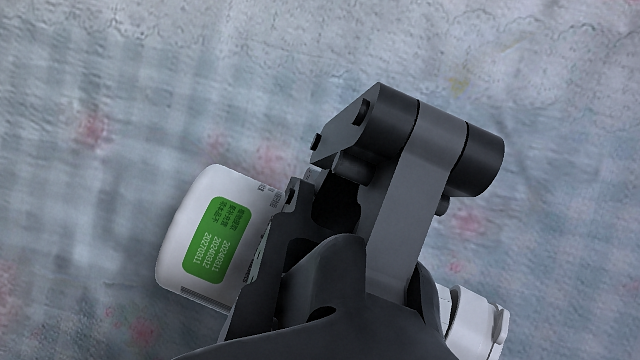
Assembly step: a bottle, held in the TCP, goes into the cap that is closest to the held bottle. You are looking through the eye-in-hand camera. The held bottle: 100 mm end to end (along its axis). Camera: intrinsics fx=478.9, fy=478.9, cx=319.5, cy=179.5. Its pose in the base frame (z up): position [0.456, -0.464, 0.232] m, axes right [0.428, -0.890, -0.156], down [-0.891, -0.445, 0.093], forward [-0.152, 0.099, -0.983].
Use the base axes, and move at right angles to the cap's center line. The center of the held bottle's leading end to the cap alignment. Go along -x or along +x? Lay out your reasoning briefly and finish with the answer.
Move down in the image ≈ -0.2 mm, along [-0.95, 0.00, 0.31]
Move farther from the camera ≈ 2.6 mm, along [-0.31, -0.01, -0.95]
x: -0.2 × -0.95 + 2.6 × -0.31 = -0.6 mm
Final answer: -x
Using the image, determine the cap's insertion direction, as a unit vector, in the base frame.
[0.00, -1.00, 0.01]
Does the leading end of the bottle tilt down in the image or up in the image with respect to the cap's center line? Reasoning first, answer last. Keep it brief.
Leading end at (429, 326)
50 mm back along its center line: (308, 274)
If it were straight, that would be at (312, 264)
The difference has a component of 9.8 px down in the image
At about 2.67 px/mm, that's 9.8 / 2.67 = 3.7 mm
Its back end leans asin(3.7 / 50) = 4° that way, so its leading end points up in the image
Final answer: Up
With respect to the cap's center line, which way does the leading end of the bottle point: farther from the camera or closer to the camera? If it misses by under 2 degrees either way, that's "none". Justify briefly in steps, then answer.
If it were straight, the bottle would be seen about 78° from end-on
It's seen about 69° from end-on
Its back end leans 78 - 69 = 9° closer to the camera, so its leading end points farther from the camera
Final answer: Farther
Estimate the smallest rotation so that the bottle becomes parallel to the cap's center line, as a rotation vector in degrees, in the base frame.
[-9, 0, -1]
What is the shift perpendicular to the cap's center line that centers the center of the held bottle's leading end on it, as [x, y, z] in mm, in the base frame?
[-0.6, 0.0, -2.6]
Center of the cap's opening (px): (436, 329)
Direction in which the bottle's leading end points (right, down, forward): [0.91, 0.40, 0.04]
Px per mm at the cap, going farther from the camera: 0.6
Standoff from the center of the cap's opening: 3.4 mm
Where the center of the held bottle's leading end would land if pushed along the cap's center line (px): (438, 330)
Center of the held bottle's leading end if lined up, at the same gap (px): (428, 325)
